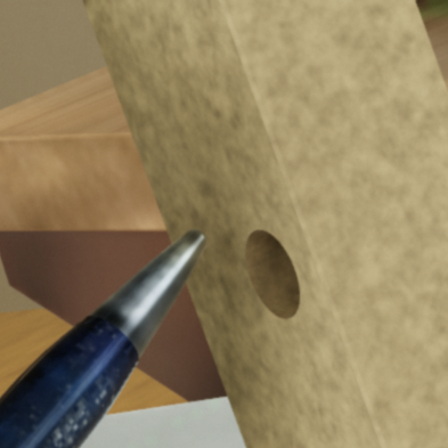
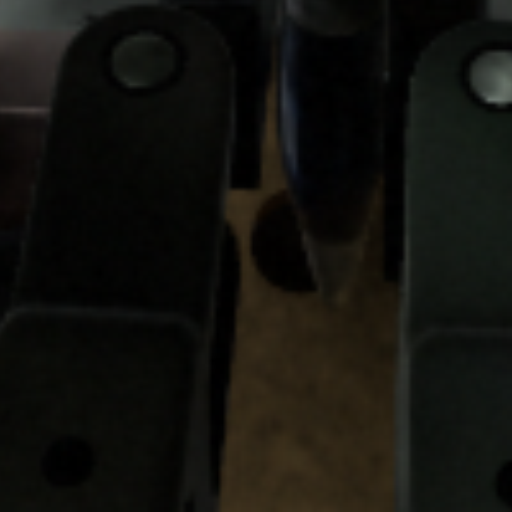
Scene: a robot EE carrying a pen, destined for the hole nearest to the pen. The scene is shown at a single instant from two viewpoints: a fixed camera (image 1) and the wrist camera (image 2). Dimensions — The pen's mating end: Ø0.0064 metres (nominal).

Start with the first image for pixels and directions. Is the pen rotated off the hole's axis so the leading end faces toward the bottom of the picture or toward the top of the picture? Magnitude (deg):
25.1° up
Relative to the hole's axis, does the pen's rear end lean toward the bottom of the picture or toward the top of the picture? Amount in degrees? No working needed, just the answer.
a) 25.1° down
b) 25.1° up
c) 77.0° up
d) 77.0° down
a
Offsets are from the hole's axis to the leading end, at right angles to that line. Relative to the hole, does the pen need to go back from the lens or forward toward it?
Forward toward the lens, 2.6 mm.
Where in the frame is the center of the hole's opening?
x=272, y=274
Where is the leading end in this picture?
x=200, y=235
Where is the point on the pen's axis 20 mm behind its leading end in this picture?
x=105, y=346
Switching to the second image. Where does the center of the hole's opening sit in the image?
x=301, y=239
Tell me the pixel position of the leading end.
x=335, y=301
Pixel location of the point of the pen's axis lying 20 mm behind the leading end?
x=334, y=192
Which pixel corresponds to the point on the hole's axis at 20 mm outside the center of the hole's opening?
x=309, y=208
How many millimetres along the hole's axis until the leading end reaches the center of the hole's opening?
6.1 mm
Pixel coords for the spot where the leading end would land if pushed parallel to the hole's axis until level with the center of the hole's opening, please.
x=332, y=309
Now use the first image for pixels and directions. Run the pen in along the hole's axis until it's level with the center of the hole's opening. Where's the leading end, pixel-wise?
x=240, y=219
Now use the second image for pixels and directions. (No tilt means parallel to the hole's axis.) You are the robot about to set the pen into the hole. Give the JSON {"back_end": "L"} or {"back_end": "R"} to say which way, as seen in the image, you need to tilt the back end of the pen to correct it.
{"back_end": "R"}
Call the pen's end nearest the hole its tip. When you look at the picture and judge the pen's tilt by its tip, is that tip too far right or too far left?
The tip is too far right.
